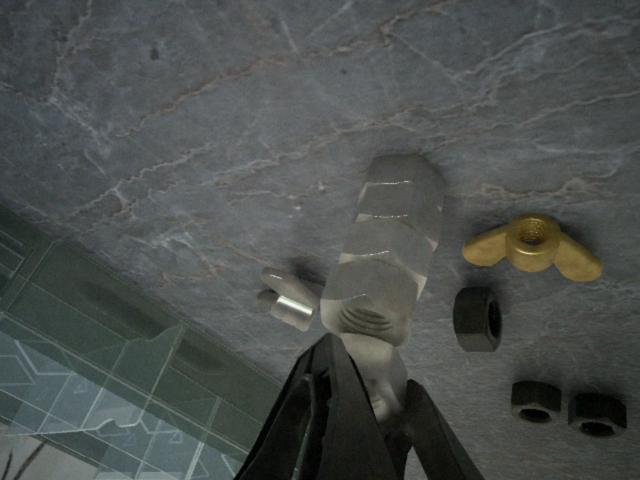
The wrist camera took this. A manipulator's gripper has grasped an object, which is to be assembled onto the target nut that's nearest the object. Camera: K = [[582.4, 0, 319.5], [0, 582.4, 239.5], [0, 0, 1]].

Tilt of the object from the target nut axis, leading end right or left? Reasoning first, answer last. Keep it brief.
Leading end at (359, 358)
10 mm back along its center line: (354, 391)
If it were straight, that would be at (351, 392)
The difference has a component of 2.7 px right
At about 3.86 px/mm, that's 2.7 / 3.86 = 0.7 mm
Its back end leans asin(0.7 / 10) = 4° that way, so its leading end points left
So: left
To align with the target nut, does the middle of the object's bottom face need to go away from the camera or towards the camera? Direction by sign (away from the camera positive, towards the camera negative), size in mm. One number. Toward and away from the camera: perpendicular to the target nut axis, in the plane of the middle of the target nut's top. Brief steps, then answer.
Leading end at (359, 358), target nut at (364, 326)
Gap along the axis ≈ 3.7 mm
Pushed straight on, it lands at (362, 346)
Its miss has a component of 19.8 px away from the camera
Scale that way ≈ 1.73 px/mm
Offset = 19.8 / 1.73 = 11.4 mm
So: -11.4
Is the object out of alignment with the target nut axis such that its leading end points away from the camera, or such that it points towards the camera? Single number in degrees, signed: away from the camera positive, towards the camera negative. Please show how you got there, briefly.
If it were straight, the object would be seen about 65° from end-on
It's seen about 57° from end-on
Its back end leans 65 - 57 = 8° towards the camera, so its leading end points away from the camera
So: 8
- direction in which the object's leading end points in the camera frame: [0.19, -0.70, 0.69]
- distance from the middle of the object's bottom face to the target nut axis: 11.5 mm
